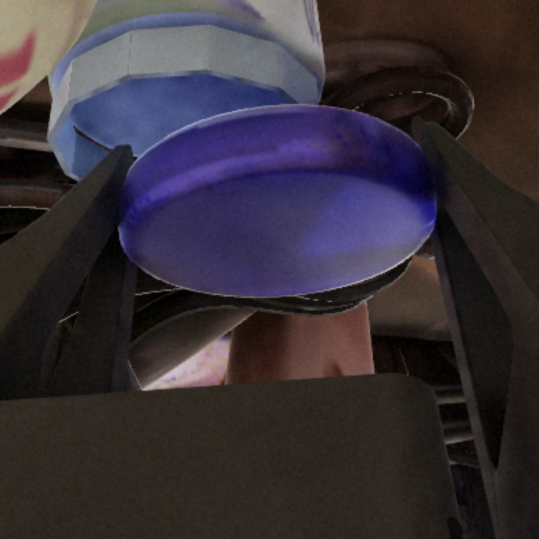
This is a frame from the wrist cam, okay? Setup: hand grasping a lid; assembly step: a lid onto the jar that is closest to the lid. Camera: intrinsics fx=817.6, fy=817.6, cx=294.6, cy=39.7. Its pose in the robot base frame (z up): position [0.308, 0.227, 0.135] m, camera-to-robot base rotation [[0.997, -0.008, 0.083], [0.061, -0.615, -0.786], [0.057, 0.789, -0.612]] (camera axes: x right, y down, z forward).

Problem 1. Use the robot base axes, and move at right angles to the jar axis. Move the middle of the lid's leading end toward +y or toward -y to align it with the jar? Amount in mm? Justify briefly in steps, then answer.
Move to the right ≈ -17.8 mm, along [1.00, 0.01, 0.00]
Move further from the camera ≈ -2.7 mm, along [0.01, -1.00, 0.00]
y: -17.8 × 0.01 + -2.7 × -1.0 = 2.5 mm
Answer: +y, 2.5 mm
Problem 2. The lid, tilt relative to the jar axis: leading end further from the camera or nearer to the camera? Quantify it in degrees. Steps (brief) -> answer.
If it were straight, the lid would be seen about 62° from end-on
It's seen about 62° from end-on
Its back end leans 62 - 62 = 0°
Answer: 0 degrees
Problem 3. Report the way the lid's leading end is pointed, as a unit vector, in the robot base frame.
[-0.01, -0.01, -1.00]
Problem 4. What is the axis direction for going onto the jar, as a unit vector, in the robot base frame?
[0.00, 0.00, -1.00]
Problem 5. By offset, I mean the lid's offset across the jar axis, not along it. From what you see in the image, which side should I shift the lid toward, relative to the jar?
The left
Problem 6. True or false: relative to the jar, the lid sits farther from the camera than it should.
True
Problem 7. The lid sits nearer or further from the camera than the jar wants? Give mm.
Further, 2.7 mm.
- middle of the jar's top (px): [188, 148]
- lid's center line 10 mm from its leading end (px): [281, 227]
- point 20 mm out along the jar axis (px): [185, 243]
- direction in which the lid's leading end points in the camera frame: [-0.06, -0.78, 0.62]
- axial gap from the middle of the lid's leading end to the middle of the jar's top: 6.1 mm
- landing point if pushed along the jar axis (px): [277, 153]
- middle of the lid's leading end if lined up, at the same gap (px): [187, 176]
